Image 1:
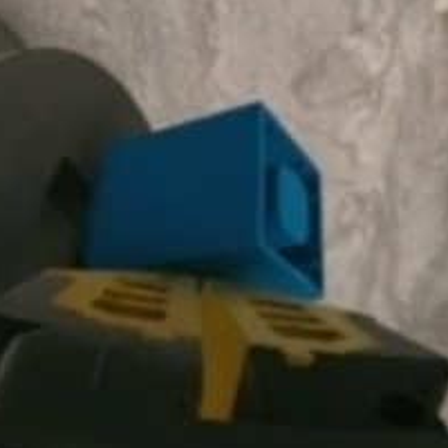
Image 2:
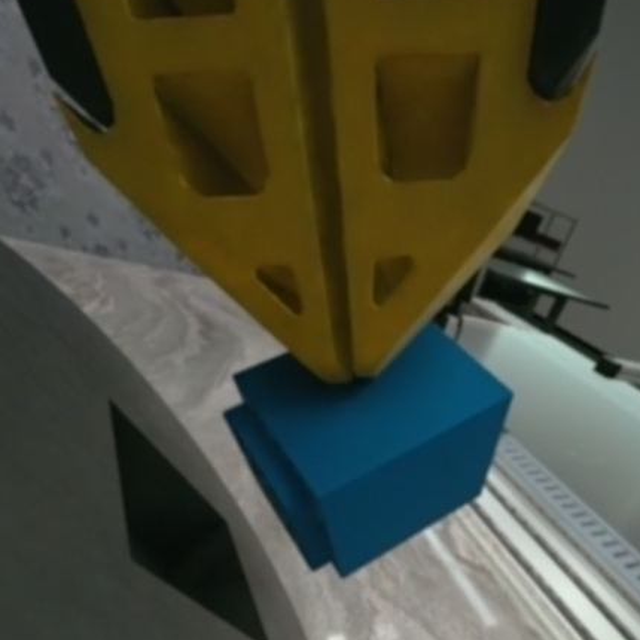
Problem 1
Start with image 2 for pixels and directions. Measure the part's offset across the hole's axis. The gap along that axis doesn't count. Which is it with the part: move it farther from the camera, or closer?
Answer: Move it closer to the camera, 5.0 mm.
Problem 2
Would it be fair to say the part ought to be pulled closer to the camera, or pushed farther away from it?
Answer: pulled
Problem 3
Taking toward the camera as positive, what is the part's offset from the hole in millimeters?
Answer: -5.0 mm
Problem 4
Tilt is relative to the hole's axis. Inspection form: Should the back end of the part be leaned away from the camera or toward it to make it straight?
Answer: The back end should be leaned 9° toward the camera.
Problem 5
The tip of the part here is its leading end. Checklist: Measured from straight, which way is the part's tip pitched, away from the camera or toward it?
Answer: The tip is pitched 9° toward the camera.
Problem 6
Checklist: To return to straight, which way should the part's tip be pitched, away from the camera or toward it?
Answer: The tip should be pitched 9° away from the camera.
